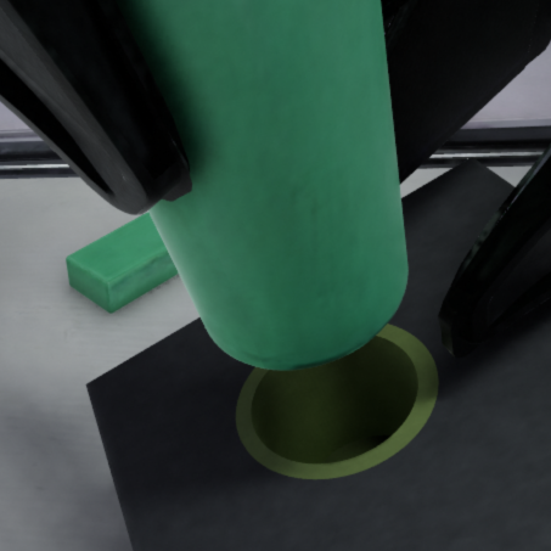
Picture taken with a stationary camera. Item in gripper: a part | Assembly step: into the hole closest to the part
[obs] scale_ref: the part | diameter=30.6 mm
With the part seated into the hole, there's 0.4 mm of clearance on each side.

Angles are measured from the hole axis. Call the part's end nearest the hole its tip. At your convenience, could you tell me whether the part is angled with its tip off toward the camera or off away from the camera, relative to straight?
Away

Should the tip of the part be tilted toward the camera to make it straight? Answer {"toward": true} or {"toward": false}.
{"toward": true}

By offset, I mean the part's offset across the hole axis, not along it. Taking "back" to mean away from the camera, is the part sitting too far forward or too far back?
too far forward

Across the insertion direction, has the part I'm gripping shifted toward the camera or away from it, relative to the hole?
It has shifted toward the camera.

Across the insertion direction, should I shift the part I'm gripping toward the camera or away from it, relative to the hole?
I should shift it away from the camera.

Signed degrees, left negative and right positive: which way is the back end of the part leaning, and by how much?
+5°

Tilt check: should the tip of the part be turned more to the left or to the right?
right

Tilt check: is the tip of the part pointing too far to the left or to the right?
left

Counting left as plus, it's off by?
-2.9 mm

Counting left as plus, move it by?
2.9 mm
